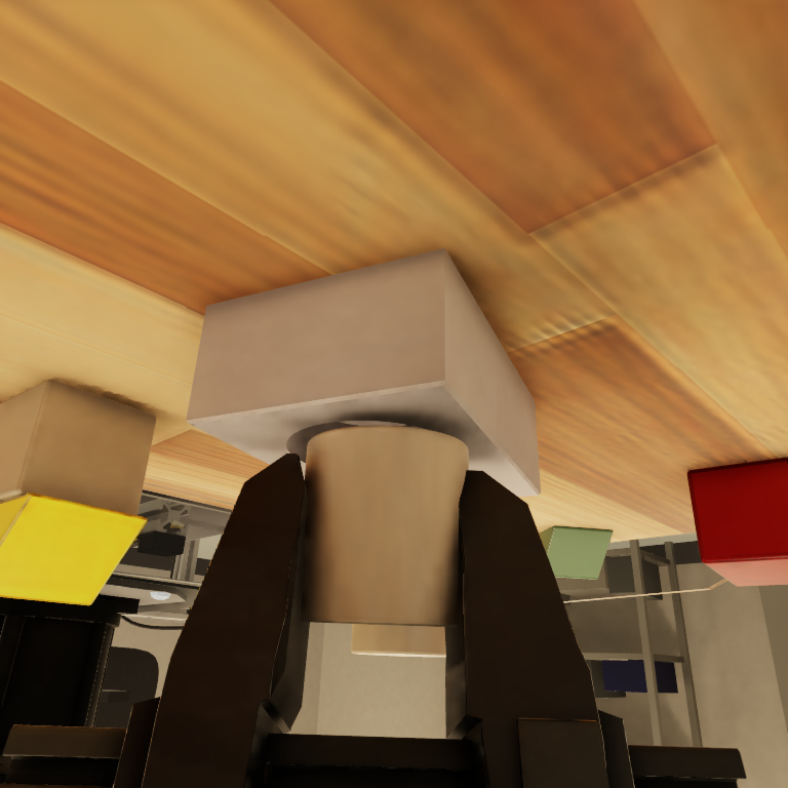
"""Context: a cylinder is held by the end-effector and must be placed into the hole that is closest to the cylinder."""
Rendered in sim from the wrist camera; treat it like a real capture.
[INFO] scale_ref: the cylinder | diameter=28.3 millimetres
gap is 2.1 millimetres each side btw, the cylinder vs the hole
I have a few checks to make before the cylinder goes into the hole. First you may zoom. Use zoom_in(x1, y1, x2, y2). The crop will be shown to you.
zoom_in(170, 250, 620, 700)
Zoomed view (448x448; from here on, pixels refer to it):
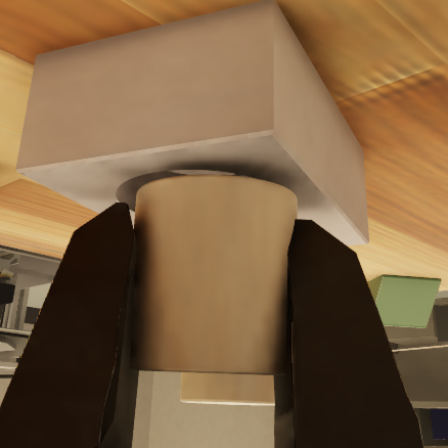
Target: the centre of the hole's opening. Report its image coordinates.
(200, 200)
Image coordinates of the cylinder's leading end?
(216, 196)
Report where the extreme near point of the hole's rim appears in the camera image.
(201, 169)
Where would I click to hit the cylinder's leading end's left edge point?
(137, 193)
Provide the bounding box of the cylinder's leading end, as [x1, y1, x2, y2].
[136, 173, 297, 215]
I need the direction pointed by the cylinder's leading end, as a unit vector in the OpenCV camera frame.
[0.03, -0.94, 0.34]
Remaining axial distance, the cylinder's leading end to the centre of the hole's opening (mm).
2.2 mm
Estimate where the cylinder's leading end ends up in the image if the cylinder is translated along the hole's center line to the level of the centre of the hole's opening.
(217, 184)
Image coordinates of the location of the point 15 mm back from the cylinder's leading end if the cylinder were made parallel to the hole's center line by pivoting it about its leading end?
(213, 281)
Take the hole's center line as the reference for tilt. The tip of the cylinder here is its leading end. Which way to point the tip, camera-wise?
Away from the camera.
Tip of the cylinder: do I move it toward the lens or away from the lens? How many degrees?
Away from the lens, 4°
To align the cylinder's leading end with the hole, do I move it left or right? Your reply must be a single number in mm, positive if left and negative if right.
+2.9
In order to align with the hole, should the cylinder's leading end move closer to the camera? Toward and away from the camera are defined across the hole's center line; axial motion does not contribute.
No
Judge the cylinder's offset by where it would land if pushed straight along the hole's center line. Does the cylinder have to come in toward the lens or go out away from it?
out
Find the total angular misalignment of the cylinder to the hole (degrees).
4
